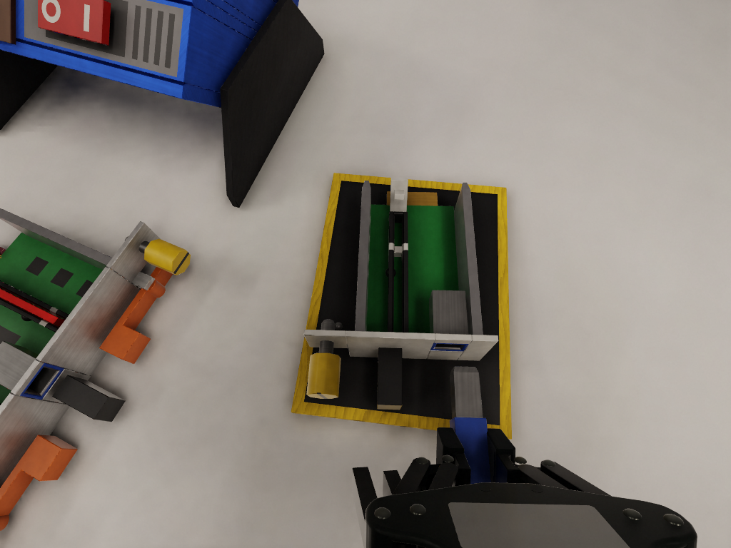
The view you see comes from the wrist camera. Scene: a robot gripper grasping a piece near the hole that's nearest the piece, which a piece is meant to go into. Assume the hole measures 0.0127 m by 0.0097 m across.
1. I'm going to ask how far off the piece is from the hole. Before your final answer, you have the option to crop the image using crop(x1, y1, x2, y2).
crop(360, 320, 540, 500)
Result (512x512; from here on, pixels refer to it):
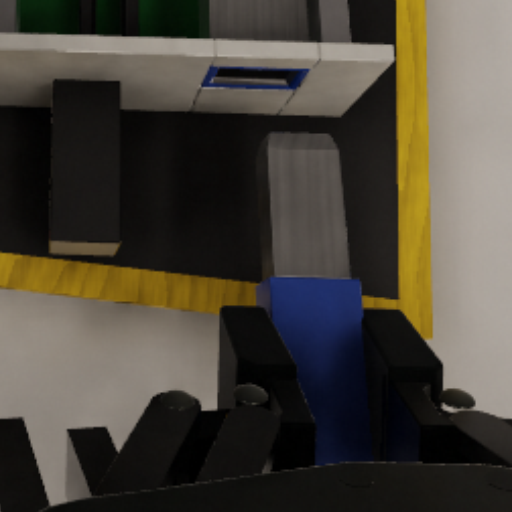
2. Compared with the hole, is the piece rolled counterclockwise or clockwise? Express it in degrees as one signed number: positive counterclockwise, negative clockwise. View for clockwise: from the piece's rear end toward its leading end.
-1
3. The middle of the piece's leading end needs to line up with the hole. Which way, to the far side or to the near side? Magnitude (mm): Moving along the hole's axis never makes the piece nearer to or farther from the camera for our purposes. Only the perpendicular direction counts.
Far side, 3.3 mm
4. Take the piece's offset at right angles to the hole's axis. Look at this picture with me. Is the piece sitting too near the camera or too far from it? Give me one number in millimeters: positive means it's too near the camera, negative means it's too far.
+3.3 mm
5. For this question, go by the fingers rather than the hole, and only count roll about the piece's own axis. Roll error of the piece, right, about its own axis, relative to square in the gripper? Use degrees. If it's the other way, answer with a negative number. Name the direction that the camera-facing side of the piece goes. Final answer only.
1
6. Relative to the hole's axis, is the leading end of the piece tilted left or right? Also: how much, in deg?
Left, 1°
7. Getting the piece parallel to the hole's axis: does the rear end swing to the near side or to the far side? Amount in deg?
0°
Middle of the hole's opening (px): (254, 78)
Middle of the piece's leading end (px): (295, 137)
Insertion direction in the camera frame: [0.04, -0.90, 0.43]
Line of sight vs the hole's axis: 75°
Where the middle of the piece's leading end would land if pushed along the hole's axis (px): (290, 72)
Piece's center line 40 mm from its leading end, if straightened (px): (312, 399)
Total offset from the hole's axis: 7.0 mm
